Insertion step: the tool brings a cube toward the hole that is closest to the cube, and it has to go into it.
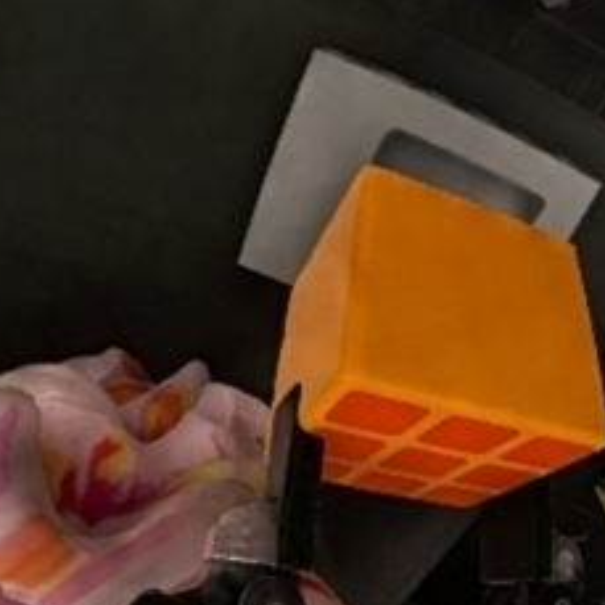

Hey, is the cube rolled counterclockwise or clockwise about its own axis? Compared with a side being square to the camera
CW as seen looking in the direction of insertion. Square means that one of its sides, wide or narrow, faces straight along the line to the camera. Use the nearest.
Clockwise
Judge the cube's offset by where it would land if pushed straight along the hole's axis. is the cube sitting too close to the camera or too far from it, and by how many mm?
too close to the camera, 5.7 mm
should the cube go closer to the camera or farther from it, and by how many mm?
farther from the camera, 5.7 mm
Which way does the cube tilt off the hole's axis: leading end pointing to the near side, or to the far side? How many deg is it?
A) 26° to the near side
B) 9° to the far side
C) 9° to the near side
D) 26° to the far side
A
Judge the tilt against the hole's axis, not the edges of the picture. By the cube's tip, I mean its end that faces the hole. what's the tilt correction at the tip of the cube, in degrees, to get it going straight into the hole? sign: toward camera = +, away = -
-26°
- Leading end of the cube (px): [423, 263]
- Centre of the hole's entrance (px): [429, 231]
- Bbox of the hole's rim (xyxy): [317, 119, 547, 330]
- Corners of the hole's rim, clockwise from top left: [379, 119], [547, 199], [471, 330], [317, 265]
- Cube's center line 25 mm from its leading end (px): [418, 341]
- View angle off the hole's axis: 19°
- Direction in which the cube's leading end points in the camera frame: [0.06, -0.86, 0.50]
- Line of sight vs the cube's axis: 49°
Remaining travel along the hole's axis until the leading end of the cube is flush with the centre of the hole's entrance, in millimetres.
Unclear at this size: roughly 40 to 60 mm. A closer look would settle it.
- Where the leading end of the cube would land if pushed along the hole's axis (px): [428, 215]
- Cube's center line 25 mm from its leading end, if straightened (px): [420, 305]
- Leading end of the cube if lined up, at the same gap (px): [424, 283]
